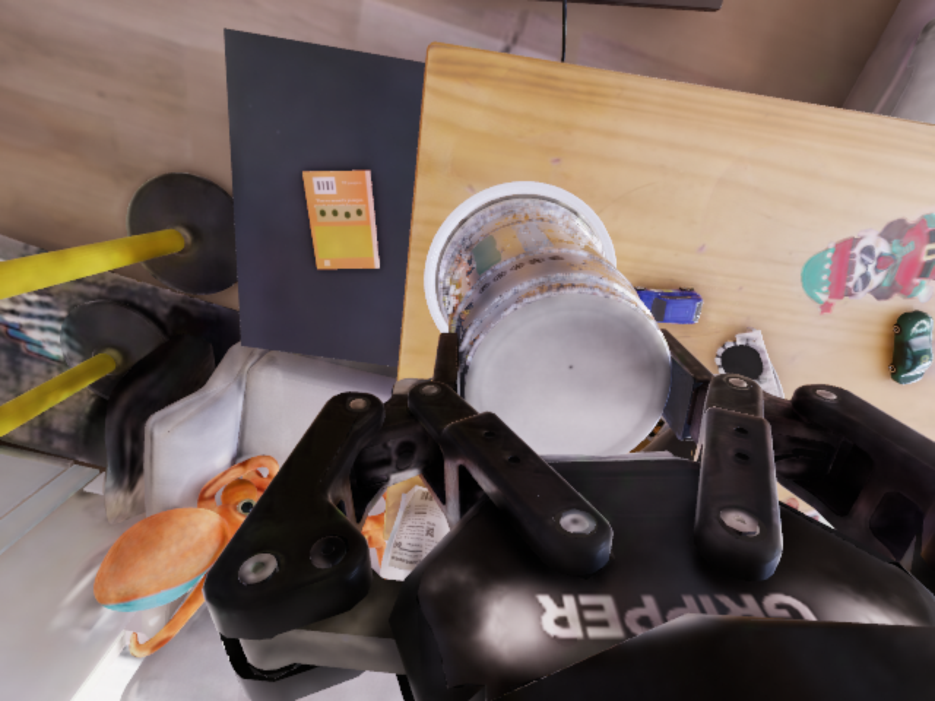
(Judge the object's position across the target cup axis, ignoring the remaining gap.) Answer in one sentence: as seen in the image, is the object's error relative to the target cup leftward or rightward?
Its error is leftward.
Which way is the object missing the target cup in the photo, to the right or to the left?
It's missing it to the left.
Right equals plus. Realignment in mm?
2.2 mm
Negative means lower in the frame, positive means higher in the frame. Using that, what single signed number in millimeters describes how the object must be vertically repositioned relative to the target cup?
-5.4 mm
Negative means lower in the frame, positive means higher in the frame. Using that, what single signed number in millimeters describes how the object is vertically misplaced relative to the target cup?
+5.4 mm
